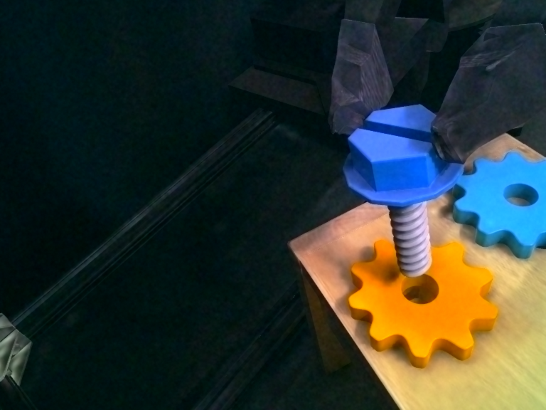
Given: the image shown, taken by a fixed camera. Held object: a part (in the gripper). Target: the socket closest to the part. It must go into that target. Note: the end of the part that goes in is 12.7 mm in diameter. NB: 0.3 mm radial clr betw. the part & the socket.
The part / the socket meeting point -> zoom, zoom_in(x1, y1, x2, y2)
zoom_in(320, 170, 500, 350)
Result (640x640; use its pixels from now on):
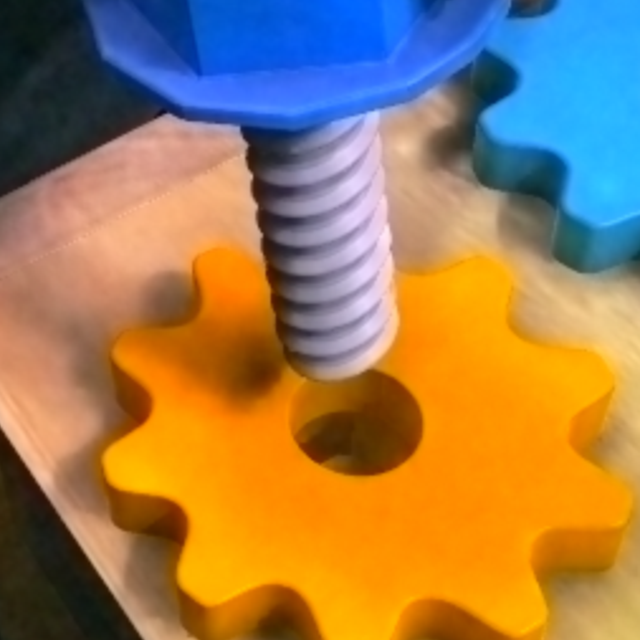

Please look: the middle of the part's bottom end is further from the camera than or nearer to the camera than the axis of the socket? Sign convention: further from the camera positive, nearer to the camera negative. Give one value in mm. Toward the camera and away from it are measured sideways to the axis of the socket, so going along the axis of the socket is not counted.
0.7
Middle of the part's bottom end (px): (335, 344)
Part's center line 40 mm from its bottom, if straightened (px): (349, 68)

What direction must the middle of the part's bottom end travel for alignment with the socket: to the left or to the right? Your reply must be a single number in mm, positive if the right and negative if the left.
2.3

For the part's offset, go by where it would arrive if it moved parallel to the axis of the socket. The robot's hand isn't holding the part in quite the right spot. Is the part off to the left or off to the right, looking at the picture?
It's off to the left.
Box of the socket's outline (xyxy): [288, 365, 421, 474]
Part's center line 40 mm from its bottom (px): (294, 51)

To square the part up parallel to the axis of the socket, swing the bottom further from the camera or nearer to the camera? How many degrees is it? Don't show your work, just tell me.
Further, 3 deg

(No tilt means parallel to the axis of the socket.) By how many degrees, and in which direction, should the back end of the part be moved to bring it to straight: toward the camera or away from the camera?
3°, toward the camera
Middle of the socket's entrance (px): (354, 419)
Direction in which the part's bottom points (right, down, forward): [0.29, 0.71, 0.64]
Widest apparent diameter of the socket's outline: 135 px
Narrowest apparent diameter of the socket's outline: 108 px
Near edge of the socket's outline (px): (351, 475)

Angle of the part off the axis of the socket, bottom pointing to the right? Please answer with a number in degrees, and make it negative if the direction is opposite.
6

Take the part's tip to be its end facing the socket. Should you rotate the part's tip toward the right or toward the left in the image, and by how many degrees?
Toward the left, 6°
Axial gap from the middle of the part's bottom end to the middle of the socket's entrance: 12.4 mm
